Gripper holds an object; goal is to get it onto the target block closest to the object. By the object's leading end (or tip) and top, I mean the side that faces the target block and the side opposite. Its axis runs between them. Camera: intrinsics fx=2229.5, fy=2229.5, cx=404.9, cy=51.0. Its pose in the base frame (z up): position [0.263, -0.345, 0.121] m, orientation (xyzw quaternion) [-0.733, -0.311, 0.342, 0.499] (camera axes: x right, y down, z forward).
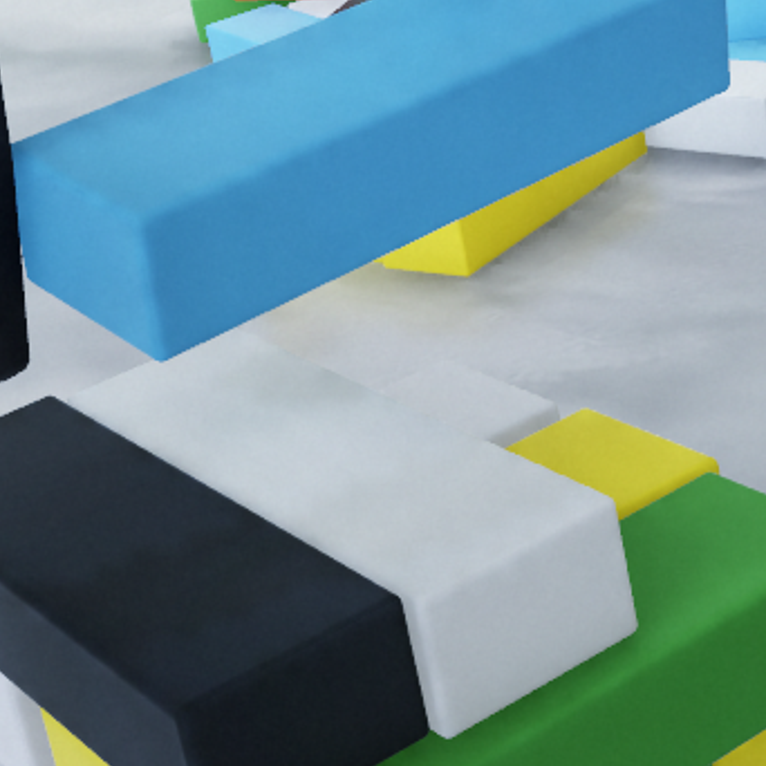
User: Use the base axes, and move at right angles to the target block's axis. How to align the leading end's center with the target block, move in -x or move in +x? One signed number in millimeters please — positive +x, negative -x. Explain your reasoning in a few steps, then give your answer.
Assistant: Move right ≈ 7.0 mm, along [0.54, 0.84, 0.00]
Move away from the camera ≈ 7.4 mm, along [-0.84, 0.54, 0.00]
x: 7.0 × 0.54 + 7.4 × -0.84 = -2.4 mm
So: -2.4
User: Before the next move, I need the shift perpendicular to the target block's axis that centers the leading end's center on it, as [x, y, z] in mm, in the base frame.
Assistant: [-2.4, 10.0, 0.0]
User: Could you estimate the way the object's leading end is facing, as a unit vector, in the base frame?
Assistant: [-0.16, 0.00, -0.99]
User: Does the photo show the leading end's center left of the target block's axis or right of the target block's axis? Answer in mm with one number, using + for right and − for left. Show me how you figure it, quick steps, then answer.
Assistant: Leading end at (398, 181), target block at (555, 479)
Gap along the axis ≈ 28.7 mm
Pushed straight on, it lands at (472, 543)
Its miss has a component of 93.8 px left
Scale that way ≈ 13.31 px/mm
Offset = 93.8 / 13.31 = 7.0 mm
So: -7.0
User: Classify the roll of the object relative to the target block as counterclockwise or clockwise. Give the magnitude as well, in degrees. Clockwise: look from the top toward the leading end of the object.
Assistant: 3 degrees counterclockwise
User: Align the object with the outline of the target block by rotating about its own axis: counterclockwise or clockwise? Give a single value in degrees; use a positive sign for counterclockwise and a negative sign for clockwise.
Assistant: -3
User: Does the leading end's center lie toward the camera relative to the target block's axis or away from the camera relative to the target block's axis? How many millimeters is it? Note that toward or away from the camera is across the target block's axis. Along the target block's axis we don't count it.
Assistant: 7.4 mm toward
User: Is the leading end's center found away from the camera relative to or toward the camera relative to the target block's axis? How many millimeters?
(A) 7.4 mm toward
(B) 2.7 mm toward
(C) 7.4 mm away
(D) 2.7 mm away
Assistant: A
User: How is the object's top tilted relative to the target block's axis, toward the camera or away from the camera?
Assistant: Toward
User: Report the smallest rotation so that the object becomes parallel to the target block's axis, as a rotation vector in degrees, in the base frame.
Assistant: [0, -9, 0]
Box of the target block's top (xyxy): [389, 402, 724, 568]
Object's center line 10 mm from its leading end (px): (383, 51)
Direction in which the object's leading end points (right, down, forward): [0.10, 0.91, 0.39]
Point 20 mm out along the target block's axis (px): (509, 239)
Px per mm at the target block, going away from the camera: 6.0
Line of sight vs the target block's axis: 63 degrees
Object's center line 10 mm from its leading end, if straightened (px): (370, 46)
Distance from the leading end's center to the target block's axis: 10.2 mm
